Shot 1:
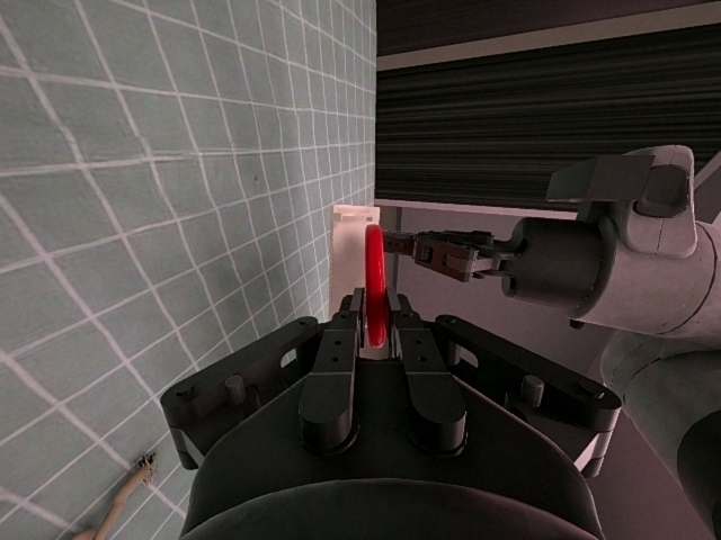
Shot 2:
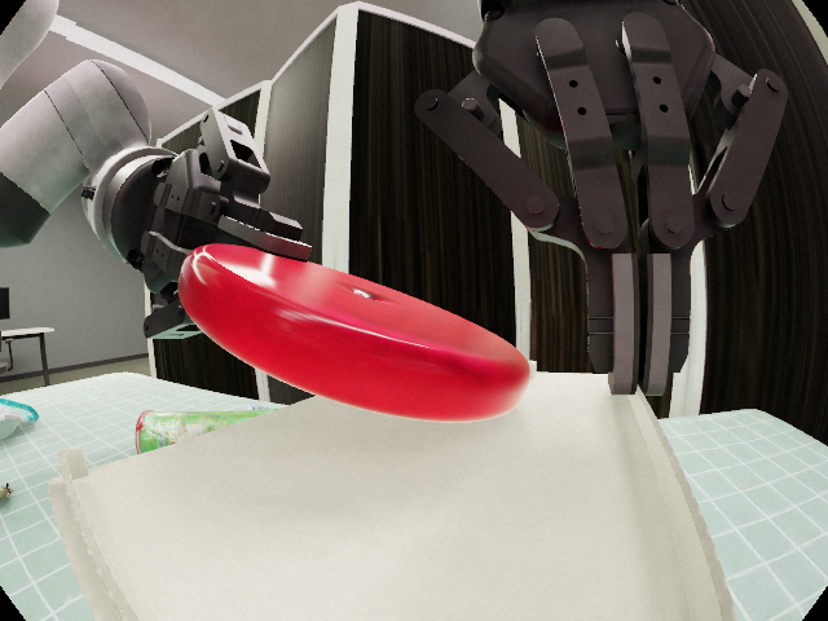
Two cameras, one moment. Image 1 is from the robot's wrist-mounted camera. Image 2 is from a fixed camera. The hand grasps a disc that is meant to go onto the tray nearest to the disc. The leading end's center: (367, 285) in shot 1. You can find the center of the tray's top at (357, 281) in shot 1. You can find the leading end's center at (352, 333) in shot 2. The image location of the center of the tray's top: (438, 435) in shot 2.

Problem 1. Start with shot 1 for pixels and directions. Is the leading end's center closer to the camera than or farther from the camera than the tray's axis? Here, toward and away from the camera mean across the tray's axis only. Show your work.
Shot 1: leading end at (367, 285), tray at (357, 281)
Shot 2: leading end at (352, 333), tray at (438, 435)
Let g be the gap along the axis, d the offset away from shot 1's camera, and s the offset downward in shot 1
s ≈ 2.0 mm
In shot 1 it looks 8.3 mm out along the axis: 0.93 g + 0.37 d = 8.3
In shot 2 it looks -23.8 mm across the axis (right is positive): 0.7 d - 0.71 s = -23.8
Solving: g = 21.6 mm, d = -32.0 mm
=> closer
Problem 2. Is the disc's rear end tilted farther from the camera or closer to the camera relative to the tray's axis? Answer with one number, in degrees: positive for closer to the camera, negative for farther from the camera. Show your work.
If it were straight, the disc would be seen about 71° from end-on
It's seen about 89° from end-on
Its rear end leans 89 - 71 = 18° farther from the camera, so its leading end points closer to the camera
=> -18
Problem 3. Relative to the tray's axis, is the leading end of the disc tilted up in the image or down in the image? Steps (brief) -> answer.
Leading end at (367, 285)
10 mm back along its center line: (379, 285)
If it were straight, that would be at (378, 287)
The difference has a component of 2.8 px up in the image
At about 1.23 px/mm, that's 2.8 / 1.23 = 2.3 mm
Its rear end leans asin(2.3 / 10) = 13° that way, so its leading end points down in the image
=> down
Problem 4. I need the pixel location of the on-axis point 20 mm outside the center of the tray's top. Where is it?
(376, 285)
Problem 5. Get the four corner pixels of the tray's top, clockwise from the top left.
(334, 205), (380, 204), (370, 323), (329, 374)
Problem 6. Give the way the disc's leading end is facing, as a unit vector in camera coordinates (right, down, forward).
[-1.00, 0.02, 0.05]
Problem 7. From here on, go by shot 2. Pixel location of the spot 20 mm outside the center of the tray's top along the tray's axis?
(437, 349)
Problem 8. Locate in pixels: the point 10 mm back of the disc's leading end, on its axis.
(363, 300)
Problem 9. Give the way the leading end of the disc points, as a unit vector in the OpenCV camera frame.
[-0.34, 0.93, 0.12]
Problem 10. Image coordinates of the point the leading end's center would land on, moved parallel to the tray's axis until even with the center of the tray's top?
(356, 406)
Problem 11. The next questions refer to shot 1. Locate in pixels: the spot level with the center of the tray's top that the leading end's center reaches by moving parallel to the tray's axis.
(343, 280)
